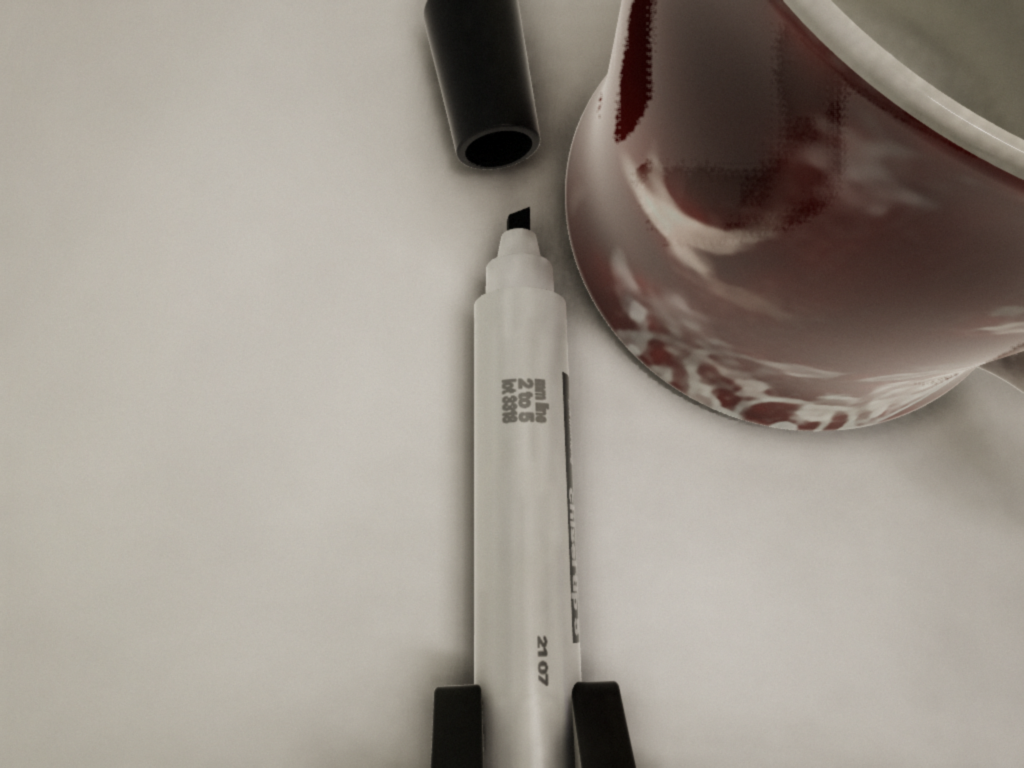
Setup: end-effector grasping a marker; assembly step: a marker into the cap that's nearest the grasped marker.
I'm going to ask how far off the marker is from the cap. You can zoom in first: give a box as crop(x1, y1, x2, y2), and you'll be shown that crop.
crop(380, 60, 700, 380)
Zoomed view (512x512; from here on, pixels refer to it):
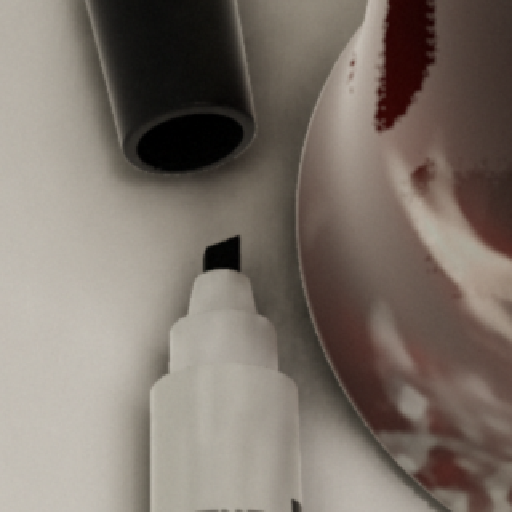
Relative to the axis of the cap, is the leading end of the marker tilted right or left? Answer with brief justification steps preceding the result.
Leading end at (225, 239)
30 mm back along its center line: (230, 480)
If it were straight, that would be at (271, 483)
The difference has a component of 39.7 px left
At about 8.95 px/mm, that's 39.7 / 8.95 = 4.4 mm
Its tail end leans asin(4.4 / 30) = 8° that way, so its leading end points right
=> Right
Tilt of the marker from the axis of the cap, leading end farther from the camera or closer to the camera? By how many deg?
6° farther
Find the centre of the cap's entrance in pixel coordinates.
(189, 141)
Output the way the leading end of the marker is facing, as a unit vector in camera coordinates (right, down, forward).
[-0.02, -0.96, 0.29]
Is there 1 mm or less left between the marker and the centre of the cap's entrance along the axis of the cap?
No
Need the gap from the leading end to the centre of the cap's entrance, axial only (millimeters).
14.0
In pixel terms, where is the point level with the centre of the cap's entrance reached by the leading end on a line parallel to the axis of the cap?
(204, 132)
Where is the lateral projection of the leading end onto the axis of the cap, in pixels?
(209, 247)
